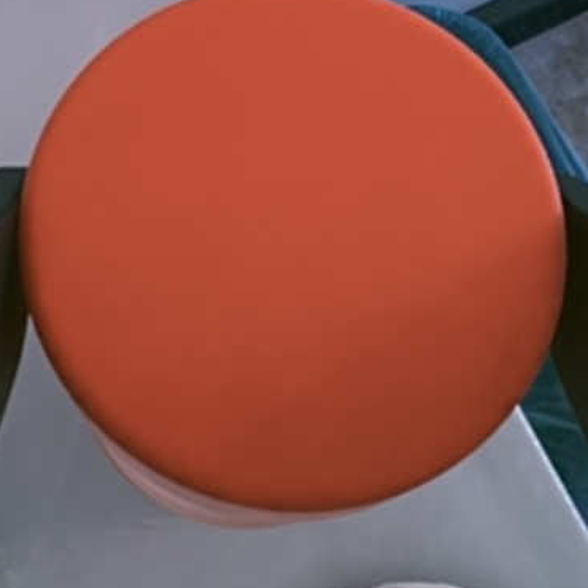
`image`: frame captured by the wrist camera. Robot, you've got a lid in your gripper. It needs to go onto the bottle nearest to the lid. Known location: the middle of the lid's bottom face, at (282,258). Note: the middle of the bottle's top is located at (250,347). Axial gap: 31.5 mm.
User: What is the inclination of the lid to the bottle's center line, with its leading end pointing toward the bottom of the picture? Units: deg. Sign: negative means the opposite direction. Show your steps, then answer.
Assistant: Leading end at (282,258)
10 mm back along its center line: (289,233)
If it were straight, that would be at (295,249)
The difference has a component of 16.3 px toward the top of the picture
At about 9.42 px/mm, that's 16.3 / 9.42 = 1.7 mm
Its back end leans asin(1.7 / 10) = 10° that way, so its leading end points toward the bottom of the picture
Answer: 10
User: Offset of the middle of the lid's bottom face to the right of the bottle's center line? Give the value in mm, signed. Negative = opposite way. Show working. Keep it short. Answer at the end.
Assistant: Leading end at (282,258), bottle at (250,347)
Gap along the axis ≈ 31.5 mm
Pushed straight on, it lands at (251,280)
Its miss has a component of 1.8 px right
Scale that way ≈ 6.81 px/mm
Offset = 1.8 / 6.81 = 0.3 mm
Answer: 0.3
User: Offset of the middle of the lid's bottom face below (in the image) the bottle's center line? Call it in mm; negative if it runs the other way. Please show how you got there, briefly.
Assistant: Leading end at (282,258), bottle at (250,347)
Gap along the axis ≈ 31.5 mm
Pushed straight on, it lands at (251,280)
Its miss has a component of 67.2 px toward the top of the picture
Scale that way ≈ 7.04 px/mm
Offset = 67.2 / 7.04 = 9.5 mm
Answer: -9.5
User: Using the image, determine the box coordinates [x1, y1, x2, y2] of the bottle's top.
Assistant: [79, 181, 412, 530]
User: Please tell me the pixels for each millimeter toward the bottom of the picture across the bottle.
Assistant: 7.2
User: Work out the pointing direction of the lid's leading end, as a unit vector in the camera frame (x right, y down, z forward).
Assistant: [-0.04, 0.44, 0.90]
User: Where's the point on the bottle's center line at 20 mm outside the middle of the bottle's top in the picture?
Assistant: (267,345)
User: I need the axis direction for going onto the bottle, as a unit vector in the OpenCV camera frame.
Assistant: [-0.11, 0.28, 0.95]
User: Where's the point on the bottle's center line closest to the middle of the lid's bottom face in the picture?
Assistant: (280,343)
